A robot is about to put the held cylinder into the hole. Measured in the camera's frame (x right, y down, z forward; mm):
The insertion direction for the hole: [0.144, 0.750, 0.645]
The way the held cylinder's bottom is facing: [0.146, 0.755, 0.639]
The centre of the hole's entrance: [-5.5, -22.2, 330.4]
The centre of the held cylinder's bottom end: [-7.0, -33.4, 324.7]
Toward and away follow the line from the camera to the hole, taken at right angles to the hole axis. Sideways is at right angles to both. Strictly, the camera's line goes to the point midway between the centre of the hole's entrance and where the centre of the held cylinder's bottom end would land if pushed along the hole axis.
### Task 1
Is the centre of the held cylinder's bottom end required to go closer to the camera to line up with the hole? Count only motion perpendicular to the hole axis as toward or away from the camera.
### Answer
Yes

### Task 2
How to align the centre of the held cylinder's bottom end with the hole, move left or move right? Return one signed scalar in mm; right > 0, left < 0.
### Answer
-0.7

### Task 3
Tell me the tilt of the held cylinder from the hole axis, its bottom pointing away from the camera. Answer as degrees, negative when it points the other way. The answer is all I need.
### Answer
0
